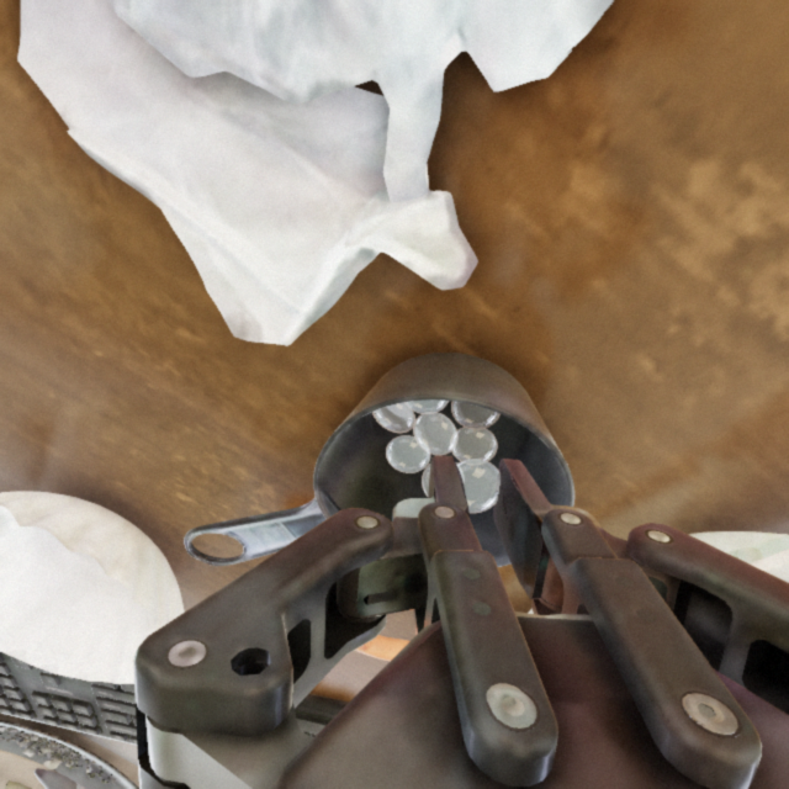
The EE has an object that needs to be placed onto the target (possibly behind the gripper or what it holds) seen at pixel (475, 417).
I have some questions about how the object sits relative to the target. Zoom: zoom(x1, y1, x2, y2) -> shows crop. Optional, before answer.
zoom(380, 380, 530, 530)
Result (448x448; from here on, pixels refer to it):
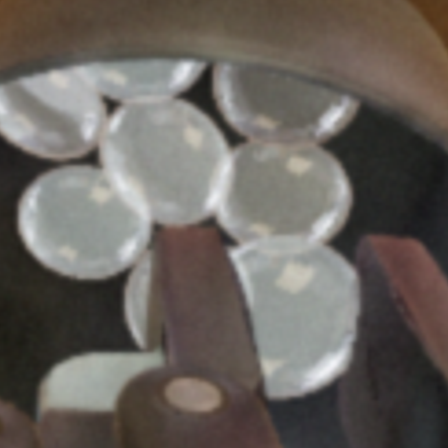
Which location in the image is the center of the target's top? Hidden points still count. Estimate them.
(285, 112)
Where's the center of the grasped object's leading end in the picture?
(274, 300)
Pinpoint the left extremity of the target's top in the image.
(239, 109)
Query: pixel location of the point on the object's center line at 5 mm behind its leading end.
(281, 324)
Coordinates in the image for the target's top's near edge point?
(287, 76)
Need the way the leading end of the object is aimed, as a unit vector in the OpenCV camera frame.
[0.00, -0.37, 0.93]
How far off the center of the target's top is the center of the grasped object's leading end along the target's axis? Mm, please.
32.6 mm
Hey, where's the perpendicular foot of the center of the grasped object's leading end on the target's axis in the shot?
(272, 298)
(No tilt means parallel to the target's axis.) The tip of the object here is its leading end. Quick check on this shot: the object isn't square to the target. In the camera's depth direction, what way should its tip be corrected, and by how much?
Toward the camera, 15°
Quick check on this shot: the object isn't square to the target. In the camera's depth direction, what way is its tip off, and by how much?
Away from the camera, 15°
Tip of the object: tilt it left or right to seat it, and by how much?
Right by 10°
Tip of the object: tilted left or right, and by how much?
Left by 10°
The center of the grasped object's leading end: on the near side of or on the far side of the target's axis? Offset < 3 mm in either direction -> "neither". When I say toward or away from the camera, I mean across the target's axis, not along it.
neither
